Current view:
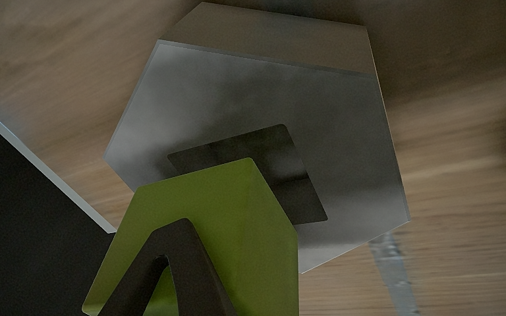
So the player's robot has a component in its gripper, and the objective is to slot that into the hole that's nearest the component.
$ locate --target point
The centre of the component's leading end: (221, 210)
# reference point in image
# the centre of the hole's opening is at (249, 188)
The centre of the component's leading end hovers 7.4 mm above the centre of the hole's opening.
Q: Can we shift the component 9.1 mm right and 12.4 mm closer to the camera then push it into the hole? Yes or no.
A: No. Tilt the component's tail end 7° left, pivoting on its leading end. Then make that move, and slide it straight in.

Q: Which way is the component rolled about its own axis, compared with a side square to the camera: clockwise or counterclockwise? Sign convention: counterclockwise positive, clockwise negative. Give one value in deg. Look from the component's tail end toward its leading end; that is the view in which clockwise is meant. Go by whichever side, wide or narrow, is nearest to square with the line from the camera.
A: +35
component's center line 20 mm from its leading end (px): (214, 248)
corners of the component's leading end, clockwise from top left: (136, 185), (251, 154), (298, 233), (201, 249)
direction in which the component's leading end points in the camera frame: [0.09, -0.69, 0.72]
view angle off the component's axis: 55°
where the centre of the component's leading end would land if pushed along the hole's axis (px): (225, 199)
